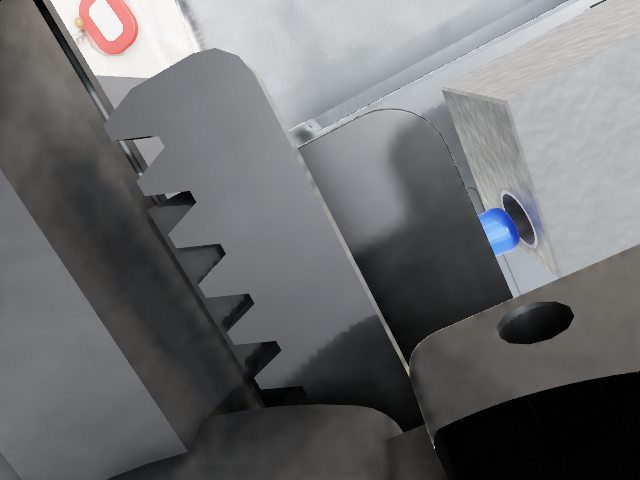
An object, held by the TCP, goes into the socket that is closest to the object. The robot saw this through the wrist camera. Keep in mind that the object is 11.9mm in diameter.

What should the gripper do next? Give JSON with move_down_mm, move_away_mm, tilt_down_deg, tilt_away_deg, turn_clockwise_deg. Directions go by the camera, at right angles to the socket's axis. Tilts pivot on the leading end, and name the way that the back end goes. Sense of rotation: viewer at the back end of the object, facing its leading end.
{"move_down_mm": -0.5, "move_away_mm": -3.2, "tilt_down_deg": 1, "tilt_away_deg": -1, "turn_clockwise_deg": 0}
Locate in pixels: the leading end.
(510, 225)
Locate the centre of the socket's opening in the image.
(518, 219)
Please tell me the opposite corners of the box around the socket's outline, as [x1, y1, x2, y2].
[502, 194, 534, 244]
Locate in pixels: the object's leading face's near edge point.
(515, 222)
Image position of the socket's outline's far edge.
(510, 222)
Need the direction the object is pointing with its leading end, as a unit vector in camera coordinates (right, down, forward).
[0.89, -0.44, -0.13]
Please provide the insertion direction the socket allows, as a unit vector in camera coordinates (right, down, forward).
[0.89, -0.44, -0.11]
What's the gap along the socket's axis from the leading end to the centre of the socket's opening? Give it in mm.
1.5 mm
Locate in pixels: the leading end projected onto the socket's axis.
(512, 222)
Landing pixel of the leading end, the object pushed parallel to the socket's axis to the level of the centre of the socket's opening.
(515, 222)
